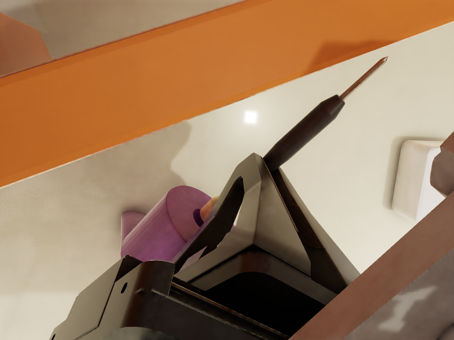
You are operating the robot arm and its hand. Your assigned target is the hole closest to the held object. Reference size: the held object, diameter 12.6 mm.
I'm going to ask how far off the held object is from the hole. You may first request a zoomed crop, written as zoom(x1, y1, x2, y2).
zoom(150, 180, 250, 280)
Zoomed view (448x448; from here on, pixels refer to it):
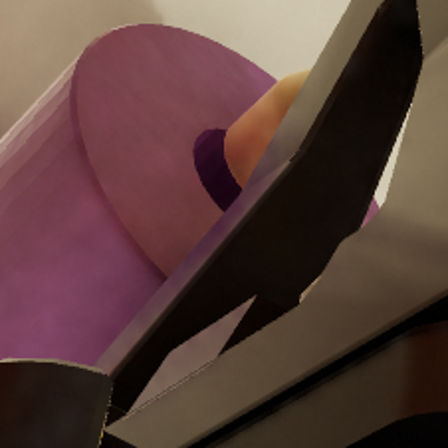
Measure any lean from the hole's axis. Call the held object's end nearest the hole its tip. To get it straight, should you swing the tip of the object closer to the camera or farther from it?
closer
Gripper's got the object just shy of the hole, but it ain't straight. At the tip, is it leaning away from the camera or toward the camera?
Away
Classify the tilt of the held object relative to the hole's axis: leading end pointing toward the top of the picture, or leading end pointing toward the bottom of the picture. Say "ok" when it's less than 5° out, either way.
ok
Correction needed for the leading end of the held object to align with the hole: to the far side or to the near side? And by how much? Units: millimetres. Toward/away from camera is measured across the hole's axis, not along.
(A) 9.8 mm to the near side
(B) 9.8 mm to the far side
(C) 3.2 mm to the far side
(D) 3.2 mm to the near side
D
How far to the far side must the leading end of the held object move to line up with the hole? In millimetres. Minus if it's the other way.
-3.2
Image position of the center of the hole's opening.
x=247, y=183
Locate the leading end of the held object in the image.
x=260, y=171
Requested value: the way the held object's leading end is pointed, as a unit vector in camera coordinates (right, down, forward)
[-0.63, 0.61, 0.49]
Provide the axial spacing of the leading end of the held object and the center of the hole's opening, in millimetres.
0.5 mm
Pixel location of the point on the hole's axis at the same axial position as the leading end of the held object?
x=249, y=180
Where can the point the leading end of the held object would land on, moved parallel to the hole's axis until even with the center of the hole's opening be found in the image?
x=258, y=174
